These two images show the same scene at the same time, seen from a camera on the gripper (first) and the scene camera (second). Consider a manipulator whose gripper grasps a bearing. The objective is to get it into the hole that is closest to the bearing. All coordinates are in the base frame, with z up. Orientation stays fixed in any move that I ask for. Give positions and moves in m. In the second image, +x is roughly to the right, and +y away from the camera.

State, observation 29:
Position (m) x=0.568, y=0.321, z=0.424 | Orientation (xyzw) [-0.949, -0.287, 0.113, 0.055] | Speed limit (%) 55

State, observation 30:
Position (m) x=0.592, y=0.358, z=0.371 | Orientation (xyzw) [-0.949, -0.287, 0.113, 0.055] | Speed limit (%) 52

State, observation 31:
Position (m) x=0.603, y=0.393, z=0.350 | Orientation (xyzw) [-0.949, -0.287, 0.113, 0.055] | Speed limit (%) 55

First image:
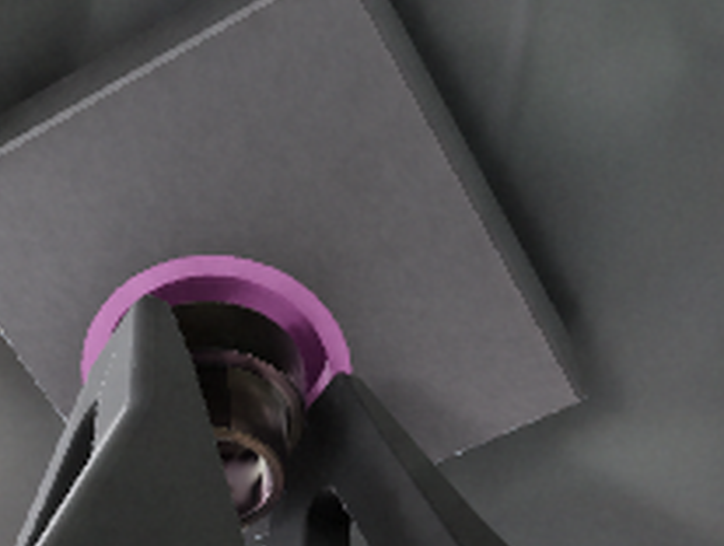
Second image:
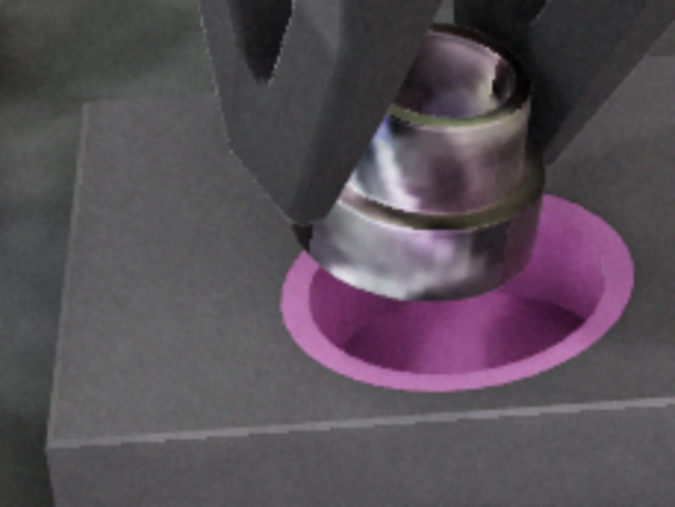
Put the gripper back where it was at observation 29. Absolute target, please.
x=0.568, y=0.321, z=0.424

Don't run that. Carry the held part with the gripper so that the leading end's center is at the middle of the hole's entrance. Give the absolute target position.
x=0.607, y=0.392, z=0.344
